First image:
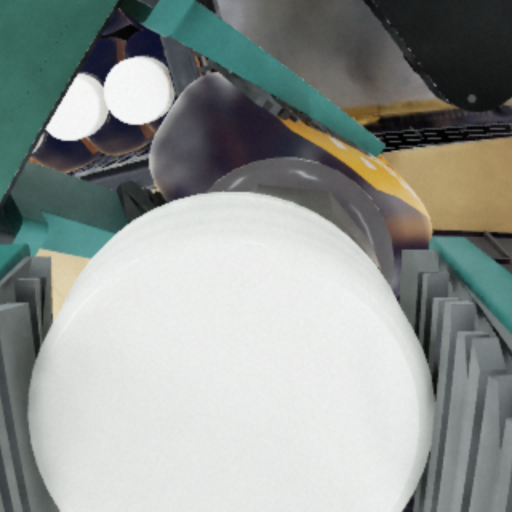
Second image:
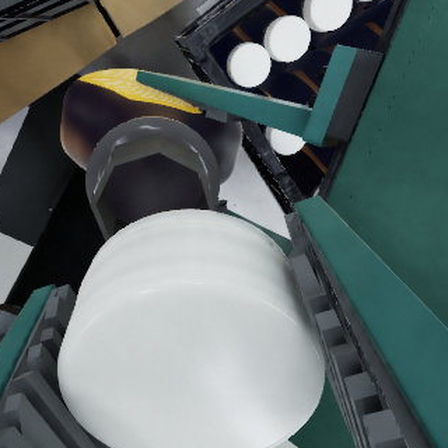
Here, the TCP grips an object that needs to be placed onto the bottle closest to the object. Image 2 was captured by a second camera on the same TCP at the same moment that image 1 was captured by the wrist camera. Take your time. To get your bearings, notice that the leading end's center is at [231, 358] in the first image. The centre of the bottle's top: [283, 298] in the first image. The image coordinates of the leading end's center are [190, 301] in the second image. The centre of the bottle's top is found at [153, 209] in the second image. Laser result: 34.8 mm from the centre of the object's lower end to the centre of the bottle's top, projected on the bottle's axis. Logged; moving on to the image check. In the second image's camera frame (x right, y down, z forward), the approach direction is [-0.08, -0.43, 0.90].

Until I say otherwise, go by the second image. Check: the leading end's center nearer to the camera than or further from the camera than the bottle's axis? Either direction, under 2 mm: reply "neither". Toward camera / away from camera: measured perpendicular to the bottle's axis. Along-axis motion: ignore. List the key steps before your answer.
The second image: leading end at [190, 301], bottle at [153, 209]
The first image: leading end at [231, 358], bottle at [283, 298]
Let g be the gap along the axis, d the offset away from the second image's camera, and s the offset to the right in the second image
s ≈ 5.5 mm
In the second image it looks 16.5 mm out along the axis: 0.39 g + 0.92 d - 0.06 s = 16.5
In the first image it looks 7.2 mm out along the axis: 0.33 g - 0.93 d - 0.17 s = 7.2
Solving: g = 34.7 mm, d = 3.6 mm
Answer: further
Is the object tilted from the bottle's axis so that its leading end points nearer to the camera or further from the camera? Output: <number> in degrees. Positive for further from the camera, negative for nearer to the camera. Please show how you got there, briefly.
Leading end at [190, 301]
10 mm back along its center line: [190, 343]
If it were straight, that would be at [196, 341]
The difference has a component of 2.3 px further from the camera
At about 5.03 px/mm, that's 2.3 / 5.03 = 0.5 mm
Its rear end leans asin(0.5 / 10) = 3° that way, so its leading end points nearer to the camera
Answer: -3
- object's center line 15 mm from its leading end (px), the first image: [231, 421]
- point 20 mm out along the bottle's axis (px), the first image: [276, 347]
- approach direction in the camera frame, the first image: [0.07, -0.34, 0.94]
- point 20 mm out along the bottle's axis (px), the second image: [155, 247]
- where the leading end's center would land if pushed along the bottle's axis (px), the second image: [176, 219]
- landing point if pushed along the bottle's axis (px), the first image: [255, 267]
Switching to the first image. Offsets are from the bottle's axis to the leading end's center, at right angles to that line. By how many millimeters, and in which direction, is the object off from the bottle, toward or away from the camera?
4.0 mm toward the camera
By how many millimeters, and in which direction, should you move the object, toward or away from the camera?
4.0 mm away from the camera
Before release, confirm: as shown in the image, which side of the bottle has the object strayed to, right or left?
Left
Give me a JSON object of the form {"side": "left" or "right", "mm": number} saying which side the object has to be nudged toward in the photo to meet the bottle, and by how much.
{"side": "right", "mm": 5.1}
